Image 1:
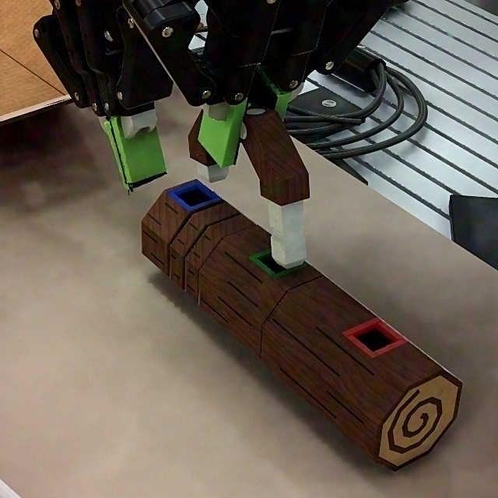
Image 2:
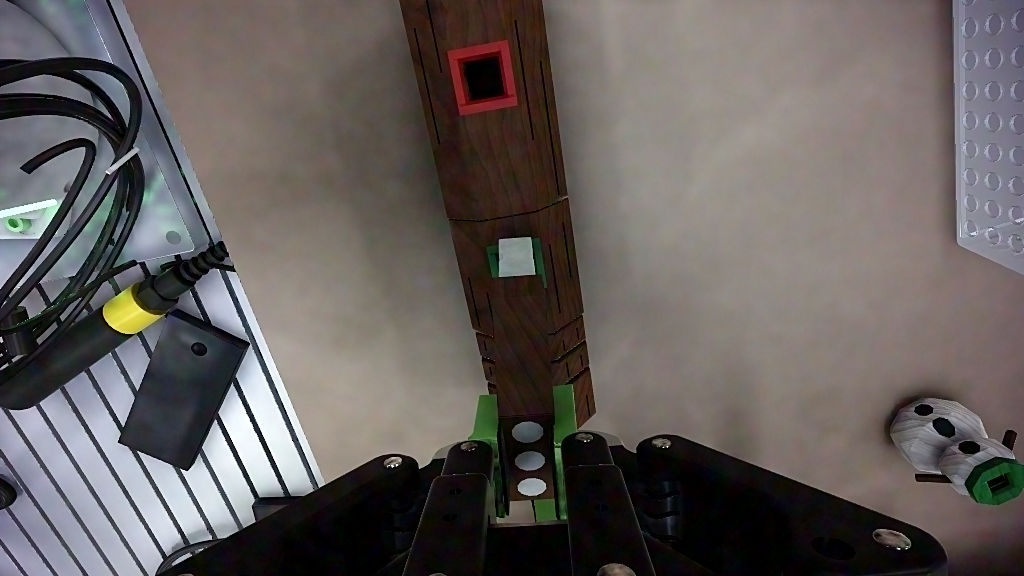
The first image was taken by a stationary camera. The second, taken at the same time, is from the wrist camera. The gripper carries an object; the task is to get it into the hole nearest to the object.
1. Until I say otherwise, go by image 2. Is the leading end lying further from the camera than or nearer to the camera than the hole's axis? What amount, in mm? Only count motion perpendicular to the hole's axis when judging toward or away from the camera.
nearer, 9.2 mm

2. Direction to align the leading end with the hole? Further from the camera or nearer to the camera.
further

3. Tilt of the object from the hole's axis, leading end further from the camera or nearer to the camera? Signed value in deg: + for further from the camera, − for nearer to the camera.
-13

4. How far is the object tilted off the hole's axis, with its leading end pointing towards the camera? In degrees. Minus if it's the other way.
13

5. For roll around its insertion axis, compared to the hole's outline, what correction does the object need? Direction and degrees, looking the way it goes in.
Counterclockwise 6°

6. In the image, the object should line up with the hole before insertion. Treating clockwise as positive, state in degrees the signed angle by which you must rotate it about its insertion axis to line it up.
-6°
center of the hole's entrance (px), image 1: (278, 260)
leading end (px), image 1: (289, 264)
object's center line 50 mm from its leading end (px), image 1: (283, 164)
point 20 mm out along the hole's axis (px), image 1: (280, 226)
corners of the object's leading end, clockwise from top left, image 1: (274, 263), (292, 258), (304, 264), (286, 270)
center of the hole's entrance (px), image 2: (517, 267)
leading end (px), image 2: (515, 247)
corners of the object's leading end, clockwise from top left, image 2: (501, 237), (528, 235), (529, 258), (503, 260)
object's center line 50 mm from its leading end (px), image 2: (520, 329)
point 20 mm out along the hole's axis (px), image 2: (518, 285)
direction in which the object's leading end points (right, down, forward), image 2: [-0.02, -0.55, 0.83]
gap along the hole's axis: 3.8 mm
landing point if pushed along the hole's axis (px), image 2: (515, 245)
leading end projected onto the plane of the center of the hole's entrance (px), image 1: (289, 270)

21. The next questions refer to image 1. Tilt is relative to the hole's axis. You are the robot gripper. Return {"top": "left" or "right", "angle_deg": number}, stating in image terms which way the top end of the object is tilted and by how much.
{"top": "left", "angle_deg": 7}
